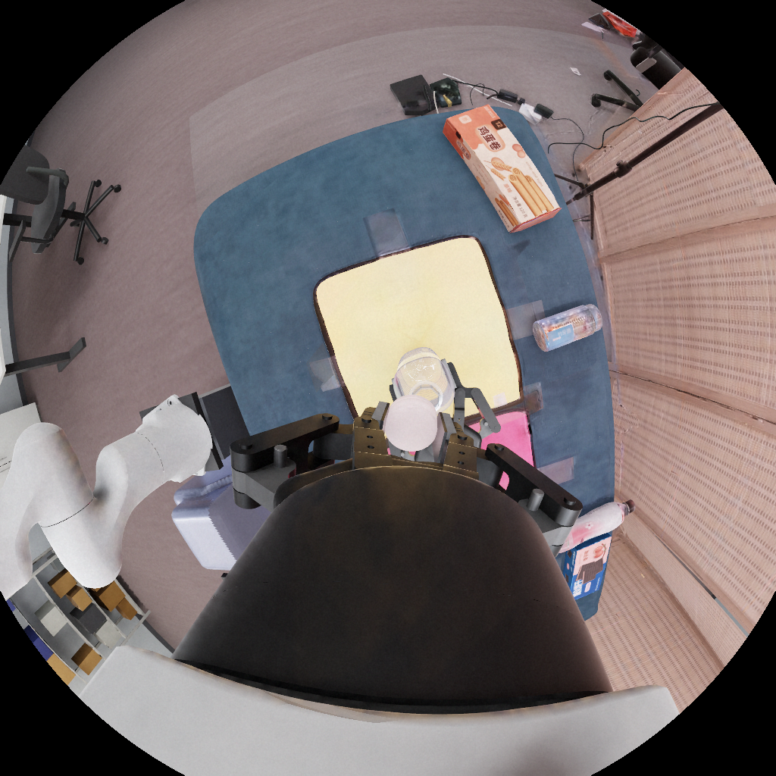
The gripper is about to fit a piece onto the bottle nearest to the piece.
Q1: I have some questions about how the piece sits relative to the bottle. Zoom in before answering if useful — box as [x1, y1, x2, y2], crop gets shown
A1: [360, 330, 470, 440]
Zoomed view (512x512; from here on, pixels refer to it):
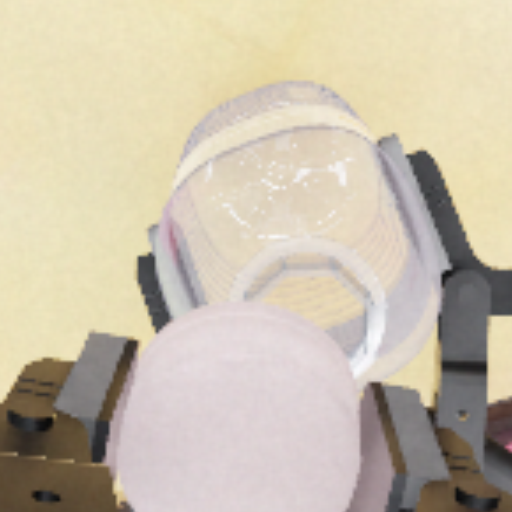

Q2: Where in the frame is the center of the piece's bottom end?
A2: (243, 405)

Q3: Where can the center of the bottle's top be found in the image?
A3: (309, 334)

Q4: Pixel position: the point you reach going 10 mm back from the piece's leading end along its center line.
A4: (240, 440)

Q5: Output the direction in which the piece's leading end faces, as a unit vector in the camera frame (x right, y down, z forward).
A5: [0.12, -0.38, 0.92]

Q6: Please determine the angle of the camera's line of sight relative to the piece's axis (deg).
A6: 28

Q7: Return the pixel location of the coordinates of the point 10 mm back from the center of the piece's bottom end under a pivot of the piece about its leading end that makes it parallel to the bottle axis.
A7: (243, 428)

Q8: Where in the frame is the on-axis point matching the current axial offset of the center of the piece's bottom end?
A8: (332, 460)

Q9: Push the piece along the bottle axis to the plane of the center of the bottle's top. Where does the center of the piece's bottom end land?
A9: (242, 291)

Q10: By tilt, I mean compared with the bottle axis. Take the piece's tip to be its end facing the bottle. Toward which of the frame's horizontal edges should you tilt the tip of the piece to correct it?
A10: Toward the bottom edge

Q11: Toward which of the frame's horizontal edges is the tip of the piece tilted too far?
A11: Toward the top edge

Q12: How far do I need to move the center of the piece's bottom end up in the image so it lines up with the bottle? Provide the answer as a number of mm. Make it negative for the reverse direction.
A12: -8.1

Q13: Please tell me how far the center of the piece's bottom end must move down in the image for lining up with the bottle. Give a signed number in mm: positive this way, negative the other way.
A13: +8.1

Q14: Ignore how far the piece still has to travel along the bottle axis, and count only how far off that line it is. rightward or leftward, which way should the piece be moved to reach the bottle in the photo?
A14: rightward

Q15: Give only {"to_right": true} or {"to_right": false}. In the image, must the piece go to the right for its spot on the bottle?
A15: {"to_right": true}
